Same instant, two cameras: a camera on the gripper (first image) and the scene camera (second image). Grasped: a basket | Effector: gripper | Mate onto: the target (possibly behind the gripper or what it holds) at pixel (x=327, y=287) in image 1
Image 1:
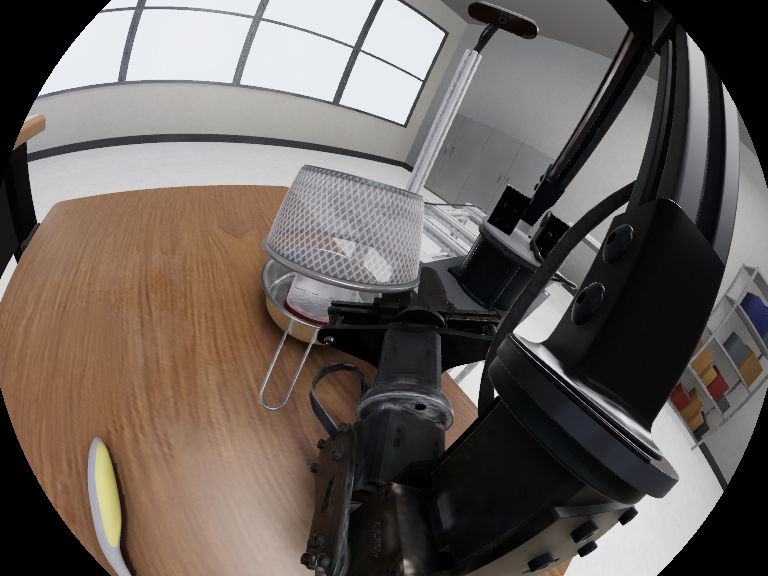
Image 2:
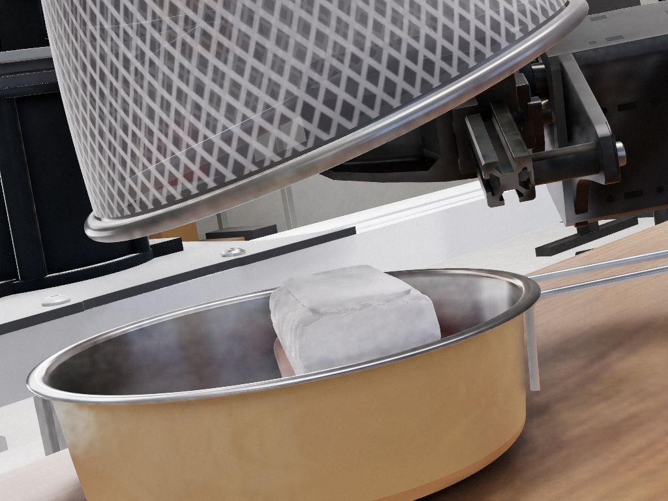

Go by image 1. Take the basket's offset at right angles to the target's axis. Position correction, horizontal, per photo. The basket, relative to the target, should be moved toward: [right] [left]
Left

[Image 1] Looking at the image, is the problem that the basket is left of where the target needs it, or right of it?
It's right of it.

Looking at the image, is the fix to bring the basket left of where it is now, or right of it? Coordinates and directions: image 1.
The fix is to bring it left.

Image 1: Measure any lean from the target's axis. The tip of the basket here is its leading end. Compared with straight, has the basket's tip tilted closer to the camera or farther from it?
Closer to the camera.

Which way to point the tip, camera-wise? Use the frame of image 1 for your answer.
Away from the camera.

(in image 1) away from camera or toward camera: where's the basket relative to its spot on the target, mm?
toward camera, 4.2 mm

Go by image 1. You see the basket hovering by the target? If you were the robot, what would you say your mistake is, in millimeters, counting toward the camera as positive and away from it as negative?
+4.2 mm

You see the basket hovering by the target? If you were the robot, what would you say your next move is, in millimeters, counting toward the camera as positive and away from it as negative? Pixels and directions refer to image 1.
-4.2 mm

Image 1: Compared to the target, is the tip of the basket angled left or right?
Right.
